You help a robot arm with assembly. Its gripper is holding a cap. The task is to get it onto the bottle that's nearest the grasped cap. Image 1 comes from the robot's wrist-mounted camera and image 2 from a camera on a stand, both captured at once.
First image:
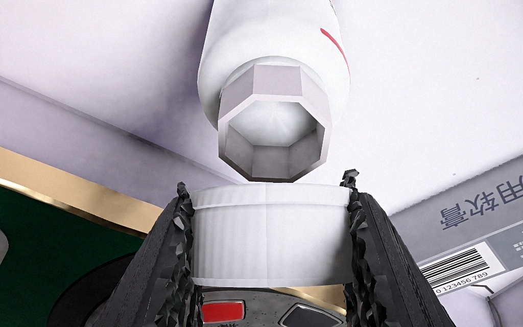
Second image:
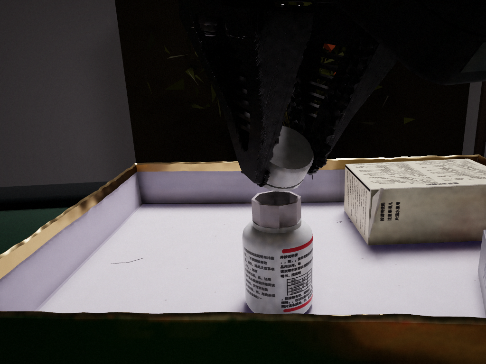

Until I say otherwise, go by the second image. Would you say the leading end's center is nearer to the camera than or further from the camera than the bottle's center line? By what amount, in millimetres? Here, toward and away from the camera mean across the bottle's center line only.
Further, 0.1 mm

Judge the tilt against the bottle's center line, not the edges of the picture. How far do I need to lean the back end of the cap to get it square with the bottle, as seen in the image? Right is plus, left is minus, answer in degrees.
-20°

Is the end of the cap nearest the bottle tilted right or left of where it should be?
left

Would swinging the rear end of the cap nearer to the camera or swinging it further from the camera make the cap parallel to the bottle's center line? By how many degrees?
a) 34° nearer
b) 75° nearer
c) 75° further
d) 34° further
d

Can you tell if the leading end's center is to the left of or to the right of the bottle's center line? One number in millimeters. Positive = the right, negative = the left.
-0.6

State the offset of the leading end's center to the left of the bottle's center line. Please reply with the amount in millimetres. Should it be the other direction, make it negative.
0.6
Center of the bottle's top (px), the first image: [273, 142]
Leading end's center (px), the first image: [271, 194]
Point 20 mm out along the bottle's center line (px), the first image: [274, 214]
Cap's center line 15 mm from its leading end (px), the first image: [273, 279]
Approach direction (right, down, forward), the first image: [0.02, -0.66, 0.75]
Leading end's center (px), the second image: [274, 167]
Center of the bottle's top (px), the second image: [276, 197]
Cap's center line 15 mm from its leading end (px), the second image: [284, 146]
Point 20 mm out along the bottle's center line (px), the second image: [275, 158]
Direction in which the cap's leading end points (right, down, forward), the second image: [-0.26, 0.61, 0.75]
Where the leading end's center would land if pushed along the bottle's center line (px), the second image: [275, 197]
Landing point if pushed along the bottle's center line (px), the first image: [271, 140]
